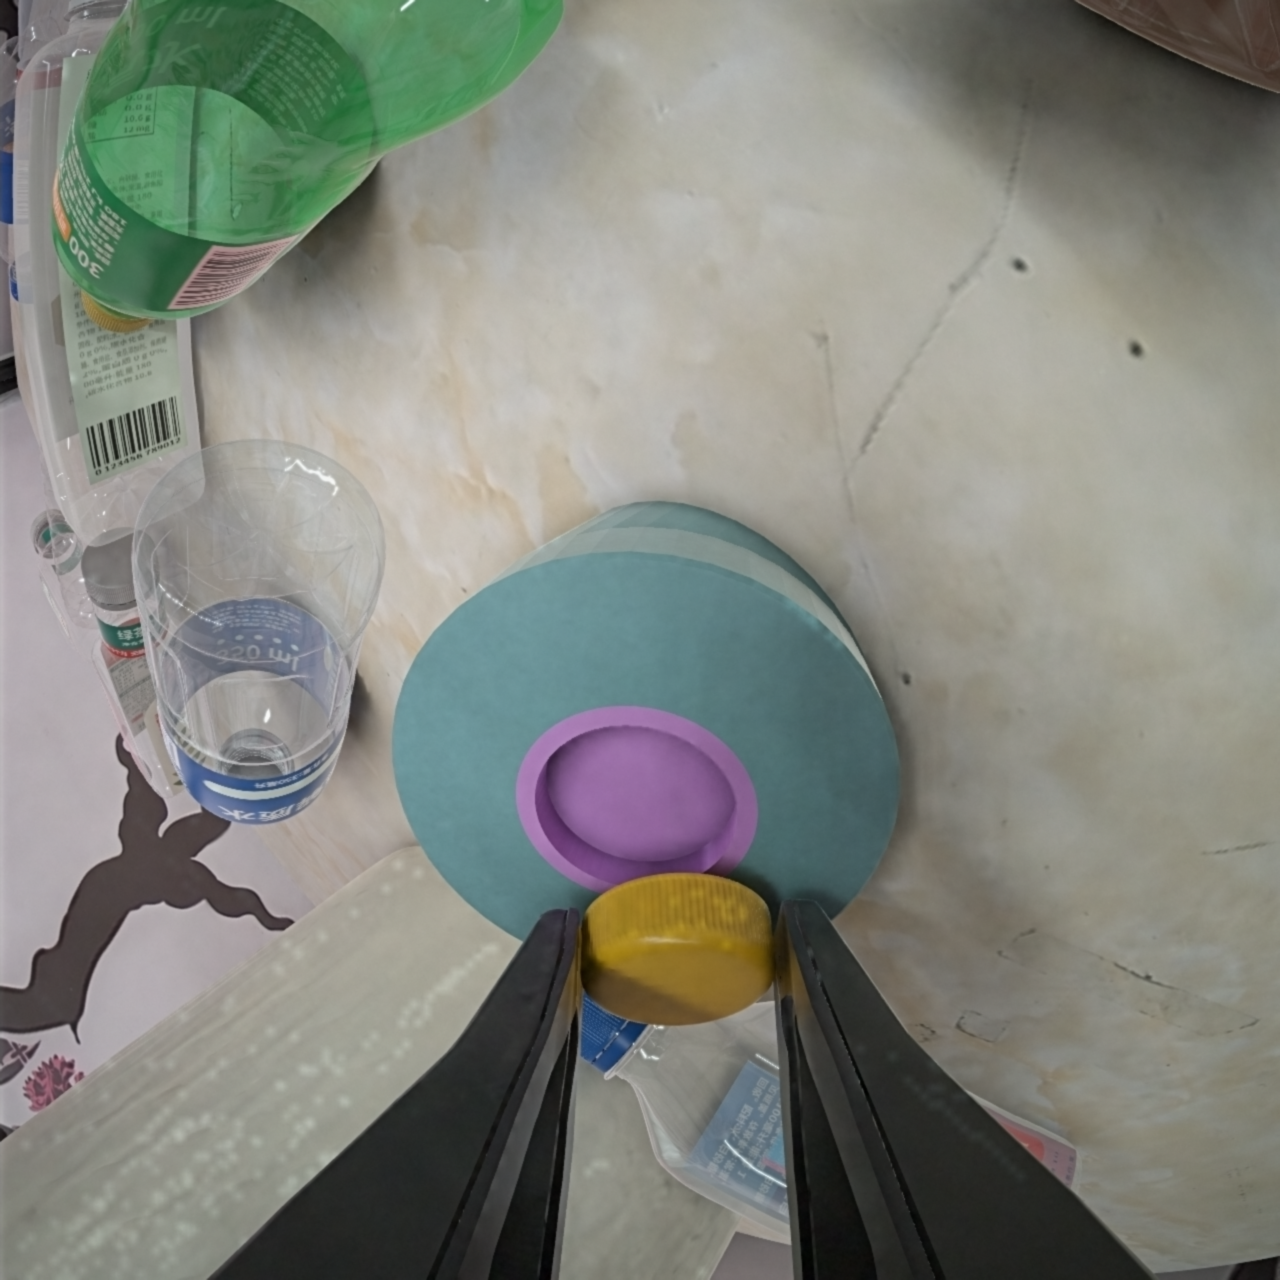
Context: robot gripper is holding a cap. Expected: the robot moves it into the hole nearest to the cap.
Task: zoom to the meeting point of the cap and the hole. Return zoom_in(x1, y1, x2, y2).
zoom_in(390, 610, 860, 1080)
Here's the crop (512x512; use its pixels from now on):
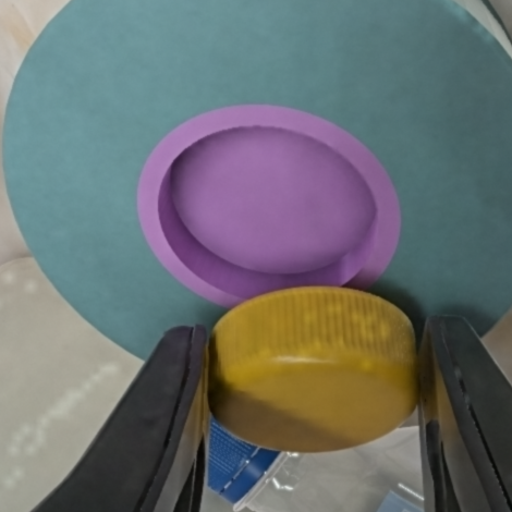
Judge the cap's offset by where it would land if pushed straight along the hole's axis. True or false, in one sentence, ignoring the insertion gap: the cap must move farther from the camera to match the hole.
False, it must not move farther from the camera.
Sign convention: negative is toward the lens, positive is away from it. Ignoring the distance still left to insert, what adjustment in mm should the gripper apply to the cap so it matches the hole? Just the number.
-17
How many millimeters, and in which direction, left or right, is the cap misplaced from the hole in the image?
9 mm, right
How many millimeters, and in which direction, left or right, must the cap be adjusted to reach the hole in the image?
9 mm, left
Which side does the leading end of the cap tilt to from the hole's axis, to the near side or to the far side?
near side
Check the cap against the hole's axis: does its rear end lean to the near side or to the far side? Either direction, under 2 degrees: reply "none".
far side
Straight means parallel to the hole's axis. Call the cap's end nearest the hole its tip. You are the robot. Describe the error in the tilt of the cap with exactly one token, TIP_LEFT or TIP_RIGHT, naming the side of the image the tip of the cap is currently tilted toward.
TIP_LEFT
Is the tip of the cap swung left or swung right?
It's swung left.
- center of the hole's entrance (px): [266, 222]
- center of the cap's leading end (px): [312, 347]
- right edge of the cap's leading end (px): [411, 349]
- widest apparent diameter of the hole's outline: 222 px
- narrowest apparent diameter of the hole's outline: 174 px
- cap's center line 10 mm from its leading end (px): [314, 406]
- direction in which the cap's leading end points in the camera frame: [0.00, -0.51, 0.86]
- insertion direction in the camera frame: [0.13, -0.37, 0.92]
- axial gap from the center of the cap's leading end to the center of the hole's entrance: 0.006 m
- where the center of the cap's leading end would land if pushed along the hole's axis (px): [315, 318]
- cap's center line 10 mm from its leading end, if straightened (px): [305, 399]
